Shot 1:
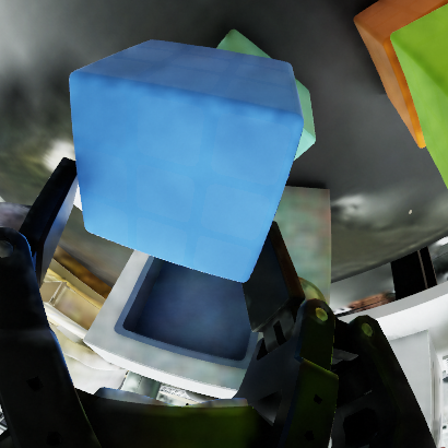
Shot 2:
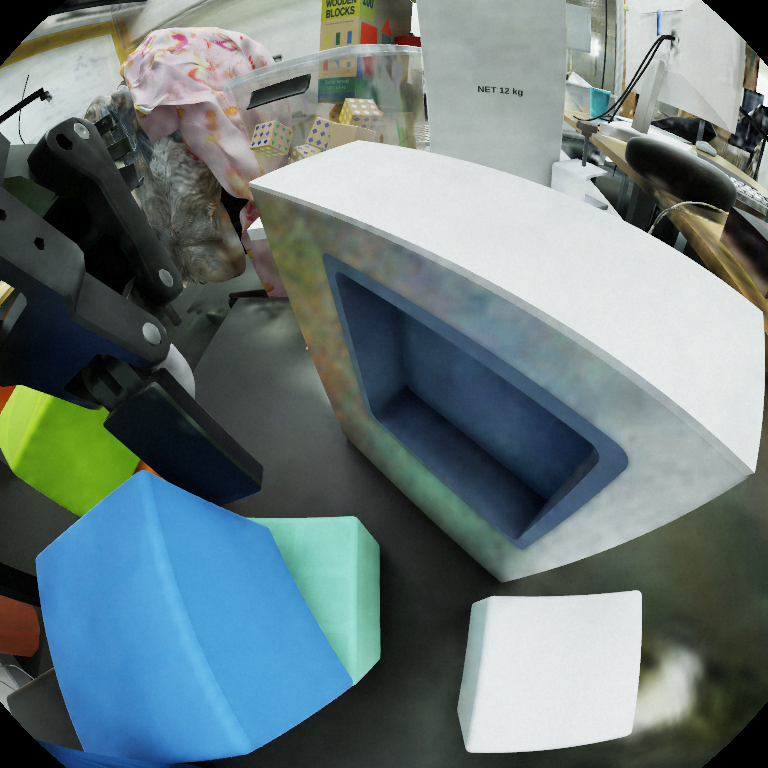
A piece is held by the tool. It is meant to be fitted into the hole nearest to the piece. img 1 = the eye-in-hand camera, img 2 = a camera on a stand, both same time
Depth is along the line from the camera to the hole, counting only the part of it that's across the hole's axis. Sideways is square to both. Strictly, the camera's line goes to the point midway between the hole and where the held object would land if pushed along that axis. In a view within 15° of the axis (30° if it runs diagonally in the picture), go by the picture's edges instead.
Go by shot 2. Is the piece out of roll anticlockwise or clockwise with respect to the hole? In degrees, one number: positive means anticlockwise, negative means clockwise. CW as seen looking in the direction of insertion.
1

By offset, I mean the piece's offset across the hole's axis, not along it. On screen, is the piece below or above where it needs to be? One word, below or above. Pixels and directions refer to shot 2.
below

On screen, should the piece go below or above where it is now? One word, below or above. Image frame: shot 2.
above

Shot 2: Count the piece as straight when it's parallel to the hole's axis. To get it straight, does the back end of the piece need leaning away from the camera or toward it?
Toward the camera

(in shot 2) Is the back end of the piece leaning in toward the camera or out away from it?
away

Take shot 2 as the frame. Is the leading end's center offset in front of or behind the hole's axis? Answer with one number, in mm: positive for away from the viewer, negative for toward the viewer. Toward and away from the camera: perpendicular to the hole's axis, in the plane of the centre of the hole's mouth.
6.6

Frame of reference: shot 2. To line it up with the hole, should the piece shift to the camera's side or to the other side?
the camera's side

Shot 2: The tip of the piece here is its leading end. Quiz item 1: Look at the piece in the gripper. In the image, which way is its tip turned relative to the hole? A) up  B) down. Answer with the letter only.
B

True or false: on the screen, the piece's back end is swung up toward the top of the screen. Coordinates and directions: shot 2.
True

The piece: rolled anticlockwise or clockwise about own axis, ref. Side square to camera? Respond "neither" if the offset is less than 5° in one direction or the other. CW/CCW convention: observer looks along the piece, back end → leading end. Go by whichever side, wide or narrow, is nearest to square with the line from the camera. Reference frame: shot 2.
anticlockwise
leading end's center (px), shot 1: (183, 209)
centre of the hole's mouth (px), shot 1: (196, 295)
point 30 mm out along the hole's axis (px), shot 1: (190, 265)
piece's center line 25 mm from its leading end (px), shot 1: (190, 155)
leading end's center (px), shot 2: (259, 603)
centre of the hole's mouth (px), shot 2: (441, 428)
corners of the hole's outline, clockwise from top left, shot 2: (333, 268), (613, 460), (514, 540), (369, 413)
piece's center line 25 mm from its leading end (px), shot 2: (190, 635)
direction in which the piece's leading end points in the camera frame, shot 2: [0.83, -0.55, 0.13]
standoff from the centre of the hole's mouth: 59.6 mm
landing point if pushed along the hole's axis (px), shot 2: (444, 445)
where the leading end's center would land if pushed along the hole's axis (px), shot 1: (198, 284)

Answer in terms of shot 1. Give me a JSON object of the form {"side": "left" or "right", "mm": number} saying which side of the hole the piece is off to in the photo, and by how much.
{"side": "right", "mm": 2.2}

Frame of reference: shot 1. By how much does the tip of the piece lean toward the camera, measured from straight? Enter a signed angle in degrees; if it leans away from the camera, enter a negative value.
2°
